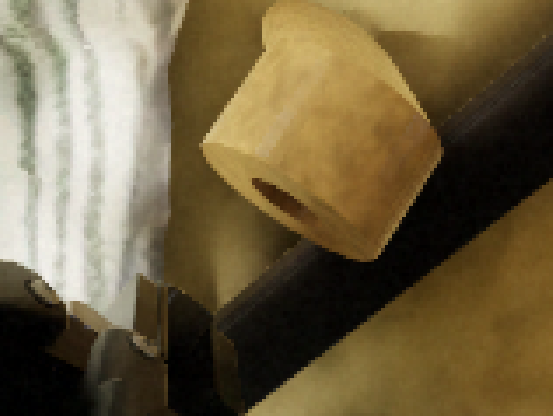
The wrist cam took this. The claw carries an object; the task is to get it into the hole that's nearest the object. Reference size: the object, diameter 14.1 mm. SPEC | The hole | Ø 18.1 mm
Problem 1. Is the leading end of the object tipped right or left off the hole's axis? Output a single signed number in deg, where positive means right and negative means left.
-0.4

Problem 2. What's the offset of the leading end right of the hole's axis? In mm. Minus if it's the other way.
-5.9

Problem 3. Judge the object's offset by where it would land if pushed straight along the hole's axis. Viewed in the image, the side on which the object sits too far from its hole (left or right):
Left

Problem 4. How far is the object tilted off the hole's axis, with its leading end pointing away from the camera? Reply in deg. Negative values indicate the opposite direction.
5.7

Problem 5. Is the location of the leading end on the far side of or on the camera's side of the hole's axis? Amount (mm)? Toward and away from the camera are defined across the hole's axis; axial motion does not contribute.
Hard to tell from this view: probably between 12.0 mm to the camera's side and 3.0 mm to the far side. A closer look or another angle would help.

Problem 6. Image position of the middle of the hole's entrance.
[286, 203]

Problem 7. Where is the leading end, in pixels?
[189, 298]

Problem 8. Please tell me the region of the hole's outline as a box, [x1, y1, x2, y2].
[251, 178, 323, 228]

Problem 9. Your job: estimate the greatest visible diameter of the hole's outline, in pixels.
86 px

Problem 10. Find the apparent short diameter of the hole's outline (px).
18 px

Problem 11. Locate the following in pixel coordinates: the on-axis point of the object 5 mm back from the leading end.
[175, 318]

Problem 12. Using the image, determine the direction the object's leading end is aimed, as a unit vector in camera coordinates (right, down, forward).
[0.54, -0.80, 0.27]

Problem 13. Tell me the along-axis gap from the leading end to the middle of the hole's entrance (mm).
28.3 mm

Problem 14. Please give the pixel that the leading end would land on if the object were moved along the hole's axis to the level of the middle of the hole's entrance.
[265, 184]

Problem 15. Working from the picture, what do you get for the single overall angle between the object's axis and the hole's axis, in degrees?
5.7 deg
